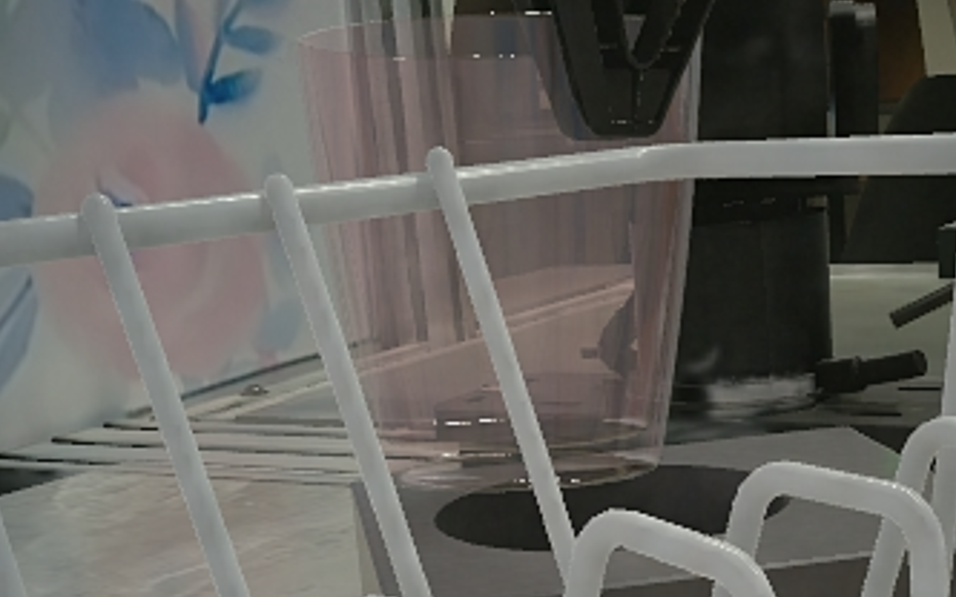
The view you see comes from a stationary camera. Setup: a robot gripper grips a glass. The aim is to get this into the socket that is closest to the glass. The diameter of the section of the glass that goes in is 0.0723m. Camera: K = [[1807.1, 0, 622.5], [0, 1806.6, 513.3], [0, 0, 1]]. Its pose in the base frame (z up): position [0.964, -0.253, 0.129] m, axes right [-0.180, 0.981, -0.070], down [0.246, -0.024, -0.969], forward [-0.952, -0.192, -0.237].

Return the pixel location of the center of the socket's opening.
(612, 504)
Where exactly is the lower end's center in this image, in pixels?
(518, 472)
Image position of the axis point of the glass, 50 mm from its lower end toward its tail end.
(508, 237)
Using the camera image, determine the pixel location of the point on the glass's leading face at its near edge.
(517, 492)
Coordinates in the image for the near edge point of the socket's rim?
(621, 549)
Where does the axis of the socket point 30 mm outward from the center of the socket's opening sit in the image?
(601, 360)
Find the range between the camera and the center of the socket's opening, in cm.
37.3 cm
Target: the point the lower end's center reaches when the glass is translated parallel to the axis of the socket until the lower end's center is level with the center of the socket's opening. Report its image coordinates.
(520, 492)
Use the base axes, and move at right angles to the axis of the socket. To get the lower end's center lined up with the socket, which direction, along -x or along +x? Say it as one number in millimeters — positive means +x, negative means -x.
12.6
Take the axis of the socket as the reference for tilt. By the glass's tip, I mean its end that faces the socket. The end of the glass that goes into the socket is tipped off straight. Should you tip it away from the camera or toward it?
away
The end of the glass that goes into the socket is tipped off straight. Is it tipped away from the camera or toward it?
toward
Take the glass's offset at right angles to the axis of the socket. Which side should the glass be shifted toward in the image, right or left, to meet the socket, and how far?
Right, 19.1 mm
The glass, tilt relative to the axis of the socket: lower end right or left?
Left
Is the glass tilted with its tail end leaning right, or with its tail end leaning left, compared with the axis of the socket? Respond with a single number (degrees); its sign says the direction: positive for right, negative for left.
2
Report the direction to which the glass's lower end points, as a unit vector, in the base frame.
[0.09, -0.02, -1.00]
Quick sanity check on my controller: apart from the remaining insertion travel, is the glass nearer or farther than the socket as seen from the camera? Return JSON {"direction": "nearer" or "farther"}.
{"direction": "farther"}
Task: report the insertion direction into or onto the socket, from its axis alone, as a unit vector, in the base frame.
[0.00, 0.00, -1.00]
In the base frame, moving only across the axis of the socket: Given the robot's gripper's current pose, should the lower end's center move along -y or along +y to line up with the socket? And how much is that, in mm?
+y, 22.6 mm
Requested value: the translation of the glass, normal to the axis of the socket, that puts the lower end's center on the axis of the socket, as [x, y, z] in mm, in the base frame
[12.6, 22.6, 0.0]
